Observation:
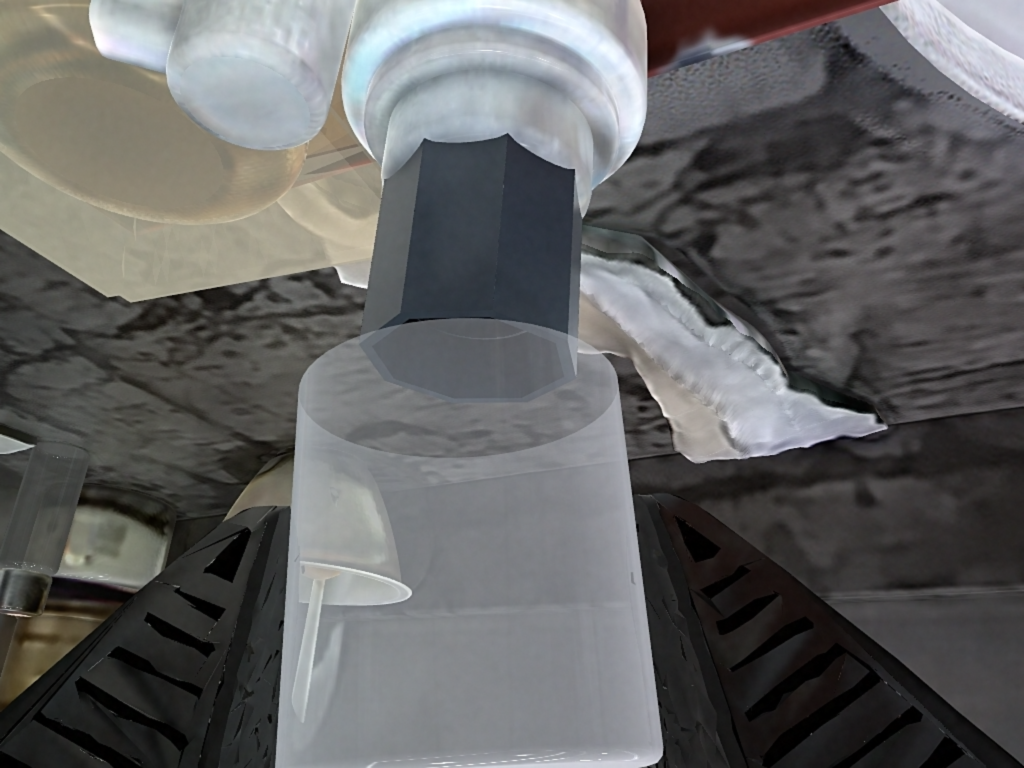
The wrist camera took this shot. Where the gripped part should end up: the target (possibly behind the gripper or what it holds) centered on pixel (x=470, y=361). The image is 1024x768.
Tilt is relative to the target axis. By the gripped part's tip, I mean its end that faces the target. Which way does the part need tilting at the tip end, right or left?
Right
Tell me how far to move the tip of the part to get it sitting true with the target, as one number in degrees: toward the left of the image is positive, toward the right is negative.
-7°
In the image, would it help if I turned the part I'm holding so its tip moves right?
Yes
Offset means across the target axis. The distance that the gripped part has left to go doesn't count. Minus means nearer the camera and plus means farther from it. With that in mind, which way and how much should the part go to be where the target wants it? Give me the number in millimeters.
+13 mm
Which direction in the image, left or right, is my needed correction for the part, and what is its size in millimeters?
Right, 1 mm
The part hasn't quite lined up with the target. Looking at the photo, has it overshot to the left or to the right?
It has overshot to the left.
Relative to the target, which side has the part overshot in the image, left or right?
Left
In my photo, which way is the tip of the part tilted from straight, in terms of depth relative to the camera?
Away from the camera
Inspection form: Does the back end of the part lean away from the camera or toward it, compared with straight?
The back end leans 3° toward the camera.
